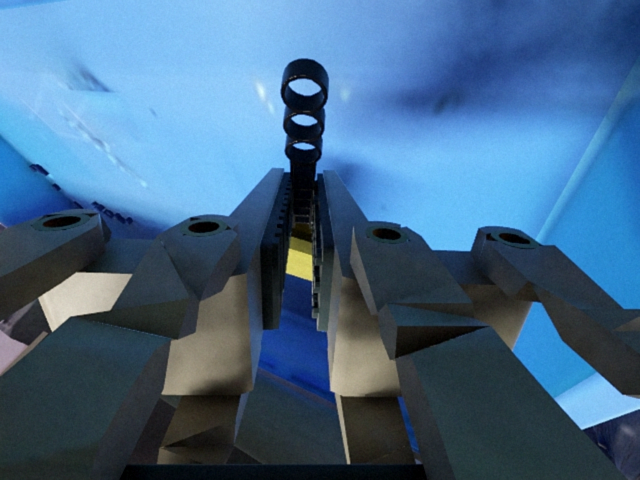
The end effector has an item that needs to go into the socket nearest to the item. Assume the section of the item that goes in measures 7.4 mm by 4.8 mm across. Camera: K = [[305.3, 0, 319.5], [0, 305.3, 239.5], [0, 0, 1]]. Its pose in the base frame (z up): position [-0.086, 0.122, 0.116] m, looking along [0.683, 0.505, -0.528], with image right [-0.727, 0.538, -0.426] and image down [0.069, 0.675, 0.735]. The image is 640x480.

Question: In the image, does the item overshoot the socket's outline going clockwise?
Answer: No.
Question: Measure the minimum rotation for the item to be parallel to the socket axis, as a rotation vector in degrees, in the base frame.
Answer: [-2, 1, -1]
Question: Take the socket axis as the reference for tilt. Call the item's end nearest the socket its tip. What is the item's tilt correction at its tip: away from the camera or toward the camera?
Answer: The tip needs 2.4° away from the camera.
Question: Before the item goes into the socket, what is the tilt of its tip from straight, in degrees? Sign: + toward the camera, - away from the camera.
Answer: +2.4°
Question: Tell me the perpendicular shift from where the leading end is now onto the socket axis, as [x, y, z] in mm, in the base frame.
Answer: [0.1, 0.1, 0.6]
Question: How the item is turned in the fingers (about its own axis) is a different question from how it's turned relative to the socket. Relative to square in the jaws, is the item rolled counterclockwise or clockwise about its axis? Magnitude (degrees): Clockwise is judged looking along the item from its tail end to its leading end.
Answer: Clockwise, 2.2°
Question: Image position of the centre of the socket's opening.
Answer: (301, 227)
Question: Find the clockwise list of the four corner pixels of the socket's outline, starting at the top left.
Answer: (290, 212), (320, 221), (312, 243), (282, 233)
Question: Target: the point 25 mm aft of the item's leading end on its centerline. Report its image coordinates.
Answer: (303, 189)
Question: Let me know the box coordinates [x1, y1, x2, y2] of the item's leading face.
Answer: [292, 216, 311, 228]
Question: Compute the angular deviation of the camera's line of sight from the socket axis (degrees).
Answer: 22.5°
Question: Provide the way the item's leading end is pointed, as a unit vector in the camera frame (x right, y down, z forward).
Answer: [-0.06, 0.38, 0.92]
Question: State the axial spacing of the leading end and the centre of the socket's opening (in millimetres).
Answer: 3.6 mm
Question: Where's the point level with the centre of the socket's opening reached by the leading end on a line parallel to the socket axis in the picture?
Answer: (302, 226)
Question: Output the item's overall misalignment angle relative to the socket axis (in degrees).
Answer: 2.4°
